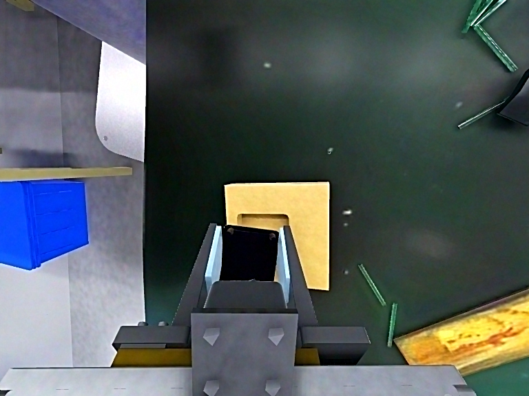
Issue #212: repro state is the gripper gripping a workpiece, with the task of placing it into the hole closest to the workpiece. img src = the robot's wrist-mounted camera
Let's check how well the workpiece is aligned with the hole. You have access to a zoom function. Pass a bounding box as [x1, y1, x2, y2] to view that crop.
[190, 190, 310, 310]
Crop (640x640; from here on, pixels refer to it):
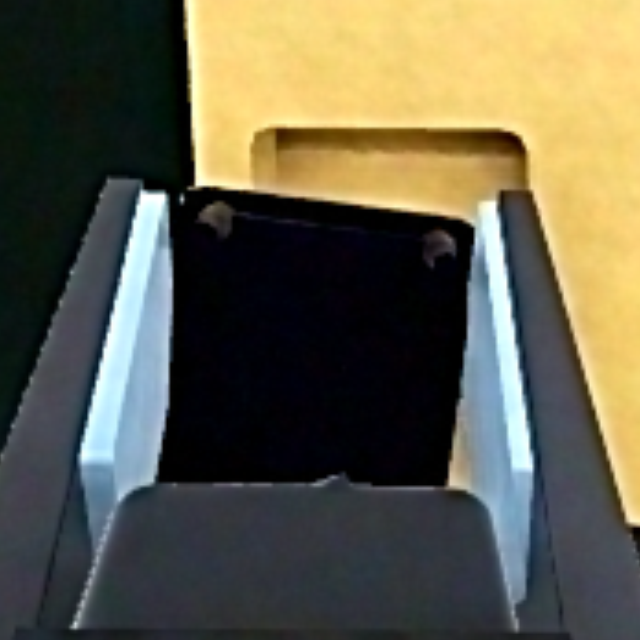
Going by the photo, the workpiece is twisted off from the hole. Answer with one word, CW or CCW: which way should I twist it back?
CCW
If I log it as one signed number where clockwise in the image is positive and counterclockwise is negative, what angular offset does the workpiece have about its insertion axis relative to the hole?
8.9°
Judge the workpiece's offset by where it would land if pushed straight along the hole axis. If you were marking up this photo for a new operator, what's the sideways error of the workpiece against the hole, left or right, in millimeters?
Left, 3.8 mm
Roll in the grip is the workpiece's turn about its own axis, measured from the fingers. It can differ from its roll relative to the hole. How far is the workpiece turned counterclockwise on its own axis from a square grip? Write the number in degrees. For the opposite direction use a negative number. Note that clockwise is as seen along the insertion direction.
-6.0
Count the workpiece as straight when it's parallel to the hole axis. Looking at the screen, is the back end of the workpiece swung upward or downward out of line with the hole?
upward
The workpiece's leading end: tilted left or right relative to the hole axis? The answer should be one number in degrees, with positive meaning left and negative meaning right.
16.3
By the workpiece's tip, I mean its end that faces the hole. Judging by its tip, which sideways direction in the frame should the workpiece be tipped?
Right
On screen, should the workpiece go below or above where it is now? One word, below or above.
above
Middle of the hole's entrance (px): (389, 278)
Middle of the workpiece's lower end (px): (309, 366)
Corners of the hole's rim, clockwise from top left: (248, 124), (527, 130), (533, 437), (264, 413)
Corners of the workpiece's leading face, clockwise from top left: (181, 179), (483, 219), (437, 552), (133, 515)
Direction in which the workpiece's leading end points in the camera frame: [-0.04, 0.02, 1.00]
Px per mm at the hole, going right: 6.4
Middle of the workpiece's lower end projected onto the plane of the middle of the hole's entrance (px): (365, 296)
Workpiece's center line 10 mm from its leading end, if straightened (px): (283, 399)
